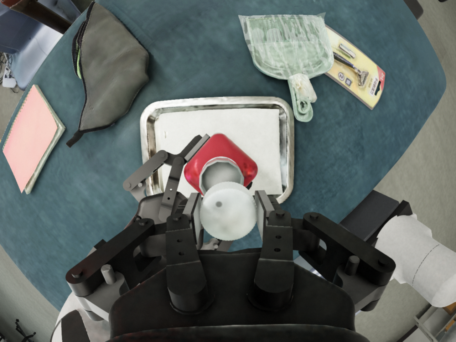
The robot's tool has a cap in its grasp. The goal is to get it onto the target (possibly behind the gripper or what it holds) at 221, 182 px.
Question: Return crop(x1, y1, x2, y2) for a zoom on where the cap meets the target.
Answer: crop(160, 120, 320, 280)
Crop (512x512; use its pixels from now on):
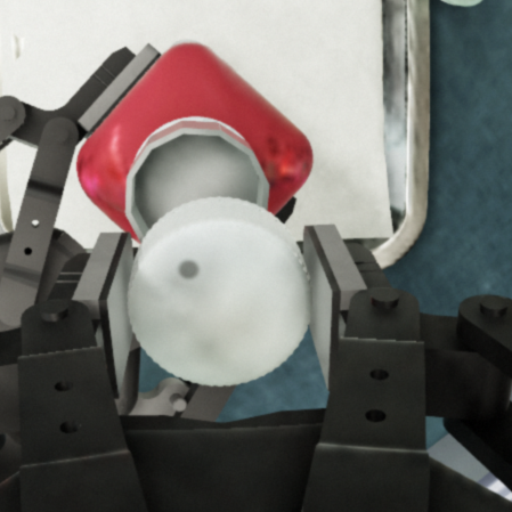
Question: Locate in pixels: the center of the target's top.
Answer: (196, 199)
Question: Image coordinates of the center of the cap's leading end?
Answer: (218, 278)
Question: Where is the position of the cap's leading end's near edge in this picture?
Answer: (212, 195)
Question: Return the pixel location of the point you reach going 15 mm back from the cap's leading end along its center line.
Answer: (220, 303)
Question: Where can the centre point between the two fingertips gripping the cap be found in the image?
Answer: (219, 276)
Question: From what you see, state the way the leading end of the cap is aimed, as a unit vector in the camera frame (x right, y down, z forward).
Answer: [-0.03, -0.21, 0.98]
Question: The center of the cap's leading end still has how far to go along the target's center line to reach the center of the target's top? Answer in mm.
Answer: Can't tell exactly when looking along the axis: probably 0 to 12 mm. A side view would help.
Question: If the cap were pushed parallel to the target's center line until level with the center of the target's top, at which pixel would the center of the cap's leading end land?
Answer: (217, 270)
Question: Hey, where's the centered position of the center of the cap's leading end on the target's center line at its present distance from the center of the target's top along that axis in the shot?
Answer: (196, 205)
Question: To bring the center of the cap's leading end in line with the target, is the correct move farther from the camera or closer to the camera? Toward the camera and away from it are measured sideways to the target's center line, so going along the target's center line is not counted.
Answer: Closer
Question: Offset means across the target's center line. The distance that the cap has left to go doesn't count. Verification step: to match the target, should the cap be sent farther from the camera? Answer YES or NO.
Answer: NO
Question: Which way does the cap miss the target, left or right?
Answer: right
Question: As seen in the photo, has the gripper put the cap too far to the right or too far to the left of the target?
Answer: It has put it too far to the right.
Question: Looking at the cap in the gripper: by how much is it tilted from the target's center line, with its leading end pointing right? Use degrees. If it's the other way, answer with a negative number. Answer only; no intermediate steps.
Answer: 1
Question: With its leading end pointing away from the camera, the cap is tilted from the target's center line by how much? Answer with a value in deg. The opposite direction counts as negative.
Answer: -1
